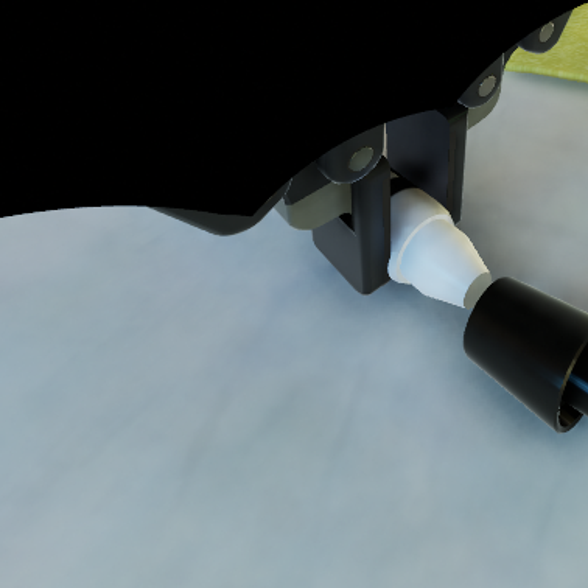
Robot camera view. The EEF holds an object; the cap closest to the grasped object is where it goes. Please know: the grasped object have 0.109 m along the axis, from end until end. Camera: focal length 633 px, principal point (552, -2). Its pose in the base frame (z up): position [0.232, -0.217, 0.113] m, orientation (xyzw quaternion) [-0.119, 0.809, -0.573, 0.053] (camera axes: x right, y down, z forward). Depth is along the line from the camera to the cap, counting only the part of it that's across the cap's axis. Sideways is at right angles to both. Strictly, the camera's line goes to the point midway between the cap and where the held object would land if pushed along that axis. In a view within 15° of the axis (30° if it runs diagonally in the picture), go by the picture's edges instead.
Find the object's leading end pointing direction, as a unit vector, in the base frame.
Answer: [-0.90, 0.42, -0.05]
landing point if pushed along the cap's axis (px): (498, 303)
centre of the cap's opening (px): (490, 316)
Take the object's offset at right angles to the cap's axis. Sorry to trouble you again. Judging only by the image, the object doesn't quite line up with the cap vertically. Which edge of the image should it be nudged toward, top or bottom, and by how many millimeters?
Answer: Bottom, 2.8 mm
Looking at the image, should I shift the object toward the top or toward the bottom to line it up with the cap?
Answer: Shift it toward the bottom of the image.
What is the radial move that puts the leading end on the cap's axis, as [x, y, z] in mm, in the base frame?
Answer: [0.9, 2.4, -1.2]
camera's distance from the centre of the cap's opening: 14.2 cm
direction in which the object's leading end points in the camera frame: [0.76, 0.30, -0.57]
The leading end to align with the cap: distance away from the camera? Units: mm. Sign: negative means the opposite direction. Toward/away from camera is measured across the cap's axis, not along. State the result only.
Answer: -0.5
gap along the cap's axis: 5.5 mm
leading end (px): (477, 290)
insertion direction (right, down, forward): [0.82, 0.23, -0.52]
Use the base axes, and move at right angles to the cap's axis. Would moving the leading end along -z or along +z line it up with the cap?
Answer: -z
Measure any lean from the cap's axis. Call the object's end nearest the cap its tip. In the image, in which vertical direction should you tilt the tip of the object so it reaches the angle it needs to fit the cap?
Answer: Up
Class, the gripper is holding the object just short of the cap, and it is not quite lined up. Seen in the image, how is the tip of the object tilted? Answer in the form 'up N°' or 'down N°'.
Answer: down 6°
